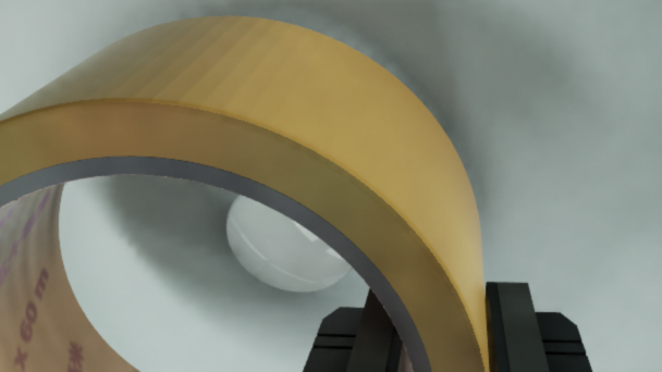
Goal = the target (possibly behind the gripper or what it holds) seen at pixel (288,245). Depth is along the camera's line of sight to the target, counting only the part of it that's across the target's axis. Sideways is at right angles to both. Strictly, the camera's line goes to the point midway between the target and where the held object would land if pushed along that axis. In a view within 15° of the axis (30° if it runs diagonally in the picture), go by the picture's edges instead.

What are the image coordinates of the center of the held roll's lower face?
[244, 248]

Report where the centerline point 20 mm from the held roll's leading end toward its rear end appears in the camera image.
[220, 296]

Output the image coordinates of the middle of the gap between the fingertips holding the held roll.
[448, 354]

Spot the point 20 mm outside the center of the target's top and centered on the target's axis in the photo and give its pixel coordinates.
[264, 304]

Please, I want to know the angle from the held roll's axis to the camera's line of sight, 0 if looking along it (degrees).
28

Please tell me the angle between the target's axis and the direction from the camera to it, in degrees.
38

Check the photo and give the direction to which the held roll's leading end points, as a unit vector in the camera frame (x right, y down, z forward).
[0.04, -0.32, 0.95]

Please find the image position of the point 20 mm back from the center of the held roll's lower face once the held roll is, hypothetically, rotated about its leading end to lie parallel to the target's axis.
[212, 312]

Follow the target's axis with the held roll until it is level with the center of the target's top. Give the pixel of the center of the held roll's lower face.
[258, 219]

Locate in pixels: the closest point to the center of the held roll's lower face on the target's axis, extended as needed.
[276, 275]

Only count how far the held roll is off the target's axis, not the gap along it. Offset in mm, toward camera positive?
2.9 mm

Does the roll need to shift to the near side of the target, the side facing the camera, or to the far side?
far

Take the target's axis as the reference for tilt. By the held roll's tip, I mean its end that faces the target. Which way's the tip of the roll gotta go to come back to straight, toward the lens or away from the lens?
Toward

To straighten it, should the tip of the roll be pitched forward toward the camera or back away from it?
The tip should be pitched forward toward the camera.

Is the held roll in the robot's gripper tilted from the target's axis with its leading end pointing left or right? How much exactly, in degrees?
0°
